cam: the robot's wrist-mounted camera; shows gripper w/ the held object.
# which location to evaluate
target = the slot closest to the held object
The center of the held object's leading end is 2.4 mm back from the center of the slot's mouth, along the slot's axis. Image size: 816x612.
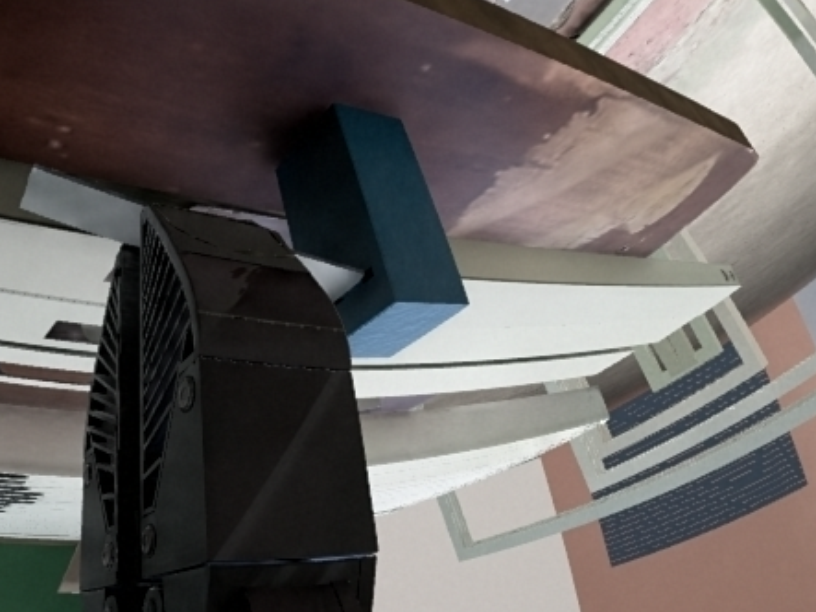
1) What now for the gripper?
Tilt the held object's rear end 10° down in the image and 9° closer to the camera, pivoting on its leading end. Shift the held object 1.7 mm farther from the camera. Then guide it straight in.
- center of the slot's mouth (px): (352,286)
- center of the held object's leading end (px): (348,288)
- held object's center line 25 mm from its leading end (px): (251,260)
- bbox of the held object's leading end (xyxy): [332, 270, 366, 304]
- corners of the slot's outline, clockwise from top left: (332,297), (371,266), (373,275), (334,306)
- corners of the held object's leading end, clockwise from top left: (332,300), (365,270), (366,275), (332,304)
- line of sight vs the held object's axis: 61°
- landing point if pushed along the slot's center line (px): (356,289)
